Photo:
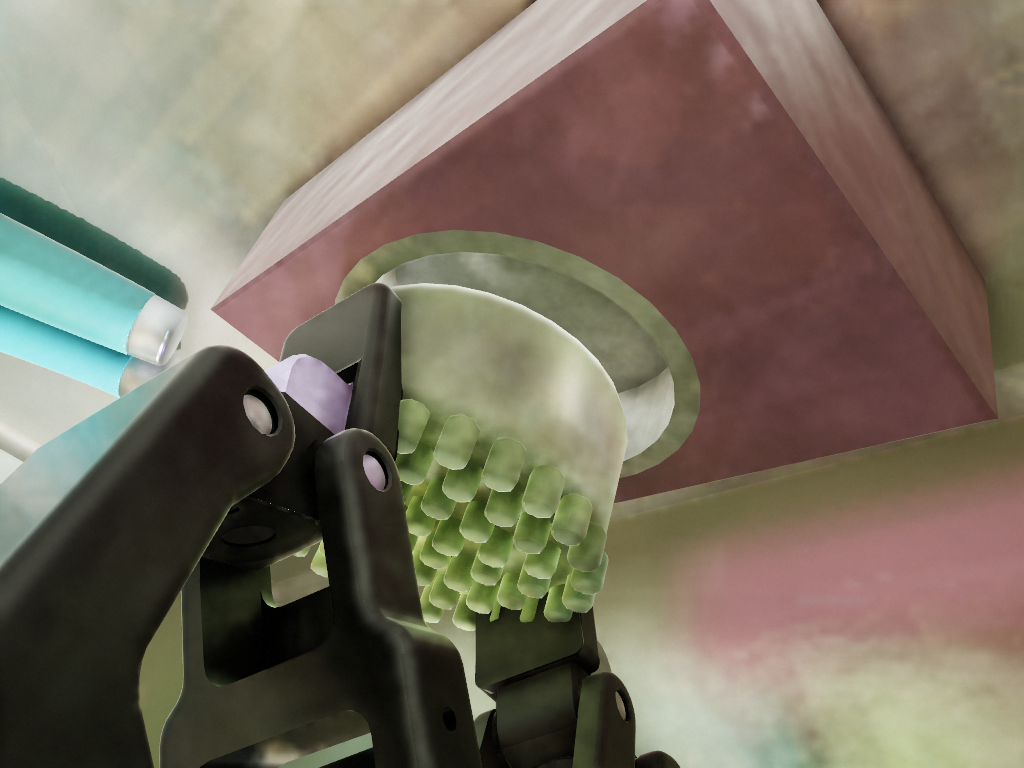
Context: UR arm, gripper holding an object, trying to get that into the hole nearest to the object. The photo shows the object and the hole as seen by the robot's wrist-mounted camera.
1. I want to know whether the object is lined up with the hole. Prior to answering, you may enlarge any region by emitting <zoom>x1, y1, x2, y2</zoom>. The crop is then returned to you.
<zoom>230, 70, 830, 670</zoom>
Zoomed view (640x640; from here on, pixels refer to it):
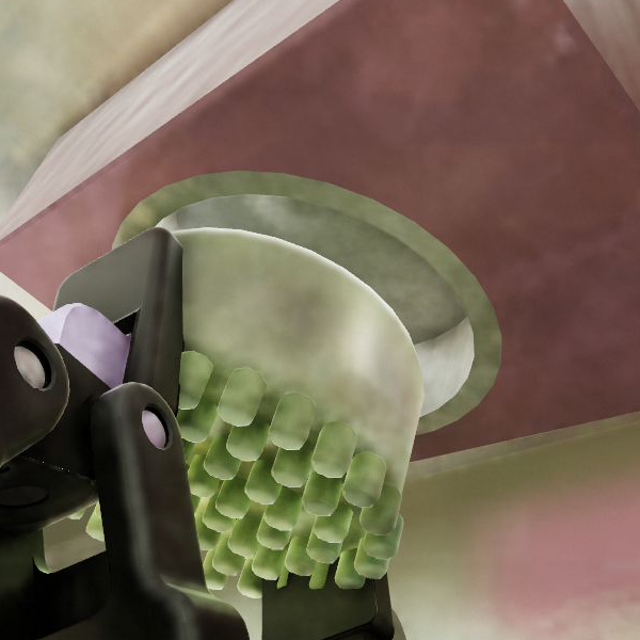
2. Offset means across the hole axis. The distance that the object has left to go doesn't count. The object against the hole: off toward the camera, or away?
away
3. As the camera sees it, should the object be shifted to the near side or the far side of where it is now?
the near side
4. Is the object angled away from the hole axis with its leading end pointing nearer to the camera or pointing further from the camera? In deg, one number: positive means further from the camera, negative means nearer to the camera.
2
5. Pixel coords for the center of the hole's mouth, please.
[299, 326]
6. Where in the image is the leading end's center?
[261, 343]
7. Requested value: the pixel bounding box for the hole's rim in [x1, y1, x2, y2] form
[135, 195, 474, 427]
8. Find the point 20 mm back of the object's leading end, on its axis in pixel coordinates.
[226, 432]
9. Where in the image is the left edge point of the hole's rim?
[134, 265]
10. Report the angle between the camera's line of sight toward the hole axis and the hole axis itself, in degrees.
53
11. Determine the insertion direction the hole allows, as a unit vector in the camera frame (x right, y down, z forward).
[0.27, -0.76, 0.59]
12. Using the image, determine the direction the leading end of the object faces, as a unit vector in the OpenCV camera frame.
[0.26, -0.74, 0.61]
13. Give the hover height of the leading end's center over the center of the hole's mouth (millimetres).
4.0
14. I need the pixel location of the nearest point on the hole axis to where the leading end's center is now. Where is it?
[293, 343]
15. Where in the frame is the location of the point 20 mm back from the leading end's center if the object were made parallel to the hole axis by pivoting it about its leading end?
[225, 434]
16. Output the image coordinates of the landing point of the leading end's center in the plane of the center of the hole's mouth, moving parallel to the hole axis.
[267, 326]
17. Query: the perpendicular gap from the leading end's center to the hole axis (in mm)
6.3
